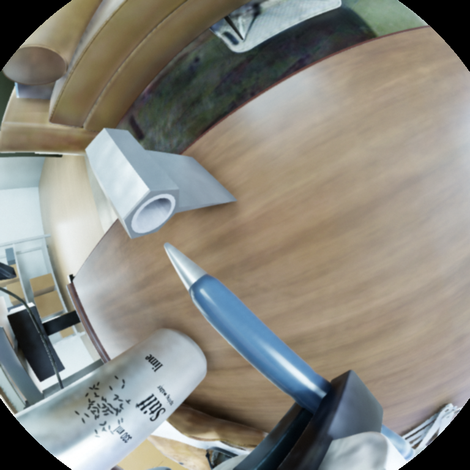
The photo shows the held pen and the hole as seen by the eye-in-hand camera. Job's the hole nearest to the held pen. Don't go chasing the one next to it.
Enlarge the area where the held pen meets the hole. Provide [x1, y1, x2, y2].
[80, 160, 250, 330]
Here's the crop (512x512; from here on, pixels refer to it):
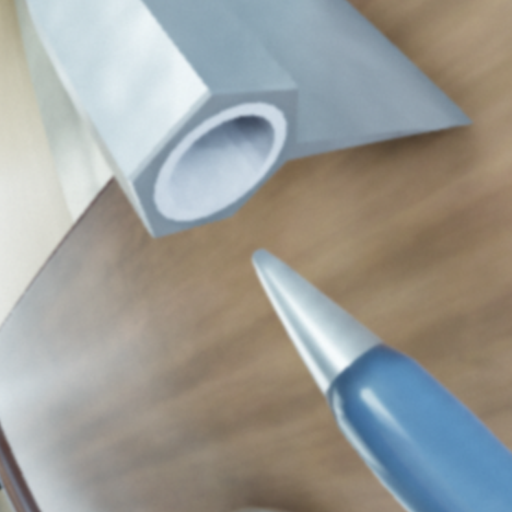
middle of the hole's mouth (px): x=222, y=164
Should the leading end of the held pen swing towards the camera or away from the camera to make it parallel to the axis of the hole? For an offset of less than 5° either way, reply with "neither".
neither
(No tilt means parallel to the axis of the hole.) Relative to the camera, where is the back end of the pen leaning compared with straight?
Toward the camera
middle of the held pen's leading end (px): x=255, y=251
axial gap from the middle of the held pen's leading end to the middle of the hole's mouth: 9.4 mm
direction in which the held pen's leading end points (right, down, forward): [-0.69, -0.68, 0.26]
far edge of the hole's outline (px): x=239, y=189
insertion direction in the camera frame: [-0.67, -0.71, 0.20]
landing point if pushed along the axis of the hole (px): x=204, y=183
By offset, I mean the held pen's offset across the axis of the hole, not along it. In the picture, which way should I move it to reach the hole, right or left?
right
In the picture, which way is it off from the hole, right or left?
left
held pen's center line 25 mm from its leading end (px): x=434, y=455
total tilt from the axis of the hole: 4°
